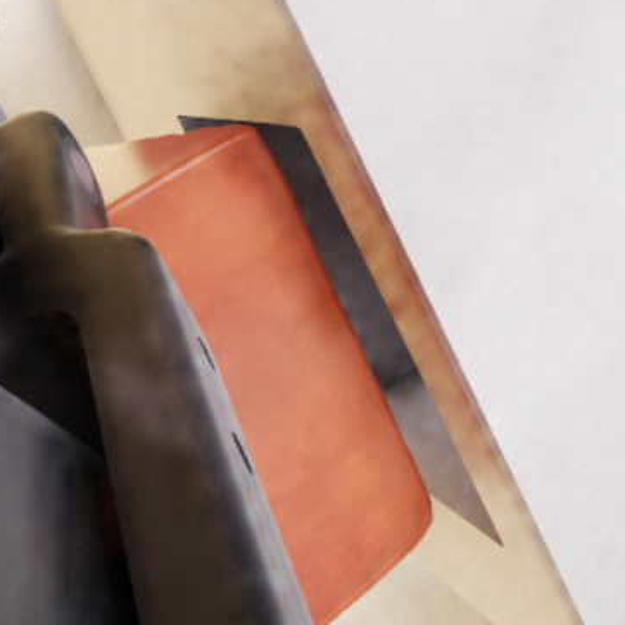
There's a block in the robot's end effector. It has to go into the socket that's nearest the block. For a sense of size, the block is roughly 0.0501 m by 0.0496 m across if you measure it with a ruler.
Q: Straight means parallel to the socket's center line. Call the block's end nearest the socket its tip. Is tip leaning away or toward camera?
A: away
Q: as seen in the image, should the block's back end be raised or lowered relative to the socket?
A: it should be raised.
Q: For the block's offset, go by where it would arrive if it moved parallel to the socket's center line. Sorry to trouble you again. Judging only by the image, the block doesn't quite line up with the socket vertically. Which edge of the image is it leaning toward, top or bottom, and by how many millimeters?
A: Top, 3.9 mm
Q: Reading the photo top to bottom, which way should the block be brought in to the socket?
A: Toward the bottom
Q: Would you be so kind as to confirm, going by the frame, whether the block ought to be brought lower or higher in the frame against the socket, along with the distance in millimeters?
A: Lower, 3.9 mm
